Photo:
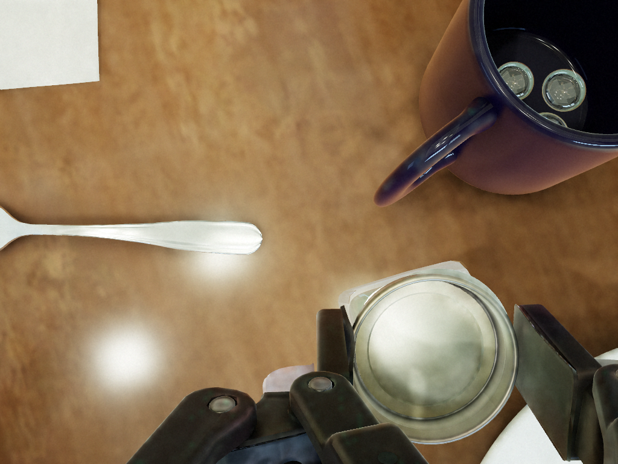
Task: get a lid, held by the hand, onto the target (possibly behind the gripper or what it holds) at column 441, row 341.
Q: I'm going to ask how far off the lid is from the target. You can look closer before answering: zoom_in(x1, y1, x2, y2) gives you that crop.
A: zoom_in(238, 84, 618, 464)
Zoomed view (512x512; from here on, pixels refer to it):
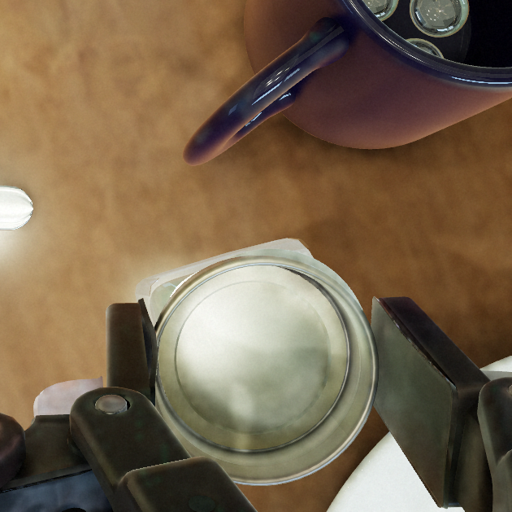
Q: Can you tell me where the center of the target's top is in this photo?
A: (274, 346)
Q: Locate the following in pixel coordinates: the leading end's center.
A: (251, 356)
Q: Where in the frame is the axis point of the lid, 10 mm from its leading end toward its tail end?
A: (261, 371)
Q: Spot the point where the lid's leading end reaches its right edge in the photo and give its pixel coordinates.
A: (353, 355)
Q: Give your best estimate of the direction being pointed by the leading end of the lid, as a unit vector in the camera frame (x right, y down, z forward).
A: [-0.01, -0.10, 0.99]
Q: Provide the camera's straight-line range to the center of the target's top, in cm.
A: 18.4 cm
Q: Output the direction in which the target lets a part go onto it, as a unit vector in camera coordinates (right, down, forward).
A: [0.00, 0.10, 1.00]
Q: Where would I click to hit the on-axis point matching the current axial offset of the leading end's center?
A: (280, 349)
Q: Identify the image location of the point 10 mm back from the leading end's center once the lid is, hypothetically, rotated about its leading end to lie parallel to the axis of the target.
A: (260, 360)
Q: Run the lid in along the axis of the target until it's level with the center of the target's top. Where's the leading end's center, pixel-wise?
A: (246, 353)
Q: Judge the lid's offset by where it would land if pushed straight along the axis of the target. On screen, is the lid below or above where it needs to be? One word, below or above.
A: below
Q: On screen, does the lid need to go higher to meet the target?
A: Yes
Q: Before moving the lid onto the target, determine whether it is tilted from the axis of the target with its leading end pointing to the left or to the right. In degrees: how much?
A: 0 degrees
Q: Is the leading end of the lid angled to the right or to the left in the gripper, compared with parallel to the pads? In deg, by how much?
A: 0 degrees
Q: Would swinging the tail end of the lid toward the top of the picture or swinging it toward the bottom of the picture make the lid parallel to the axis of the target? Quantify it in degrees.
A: up, 11 degrees
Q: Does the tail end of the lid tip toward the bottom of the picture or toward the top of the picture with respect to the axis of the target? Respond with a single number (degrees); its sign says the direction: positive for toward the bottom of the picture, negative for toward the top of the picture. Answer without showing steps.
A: 11
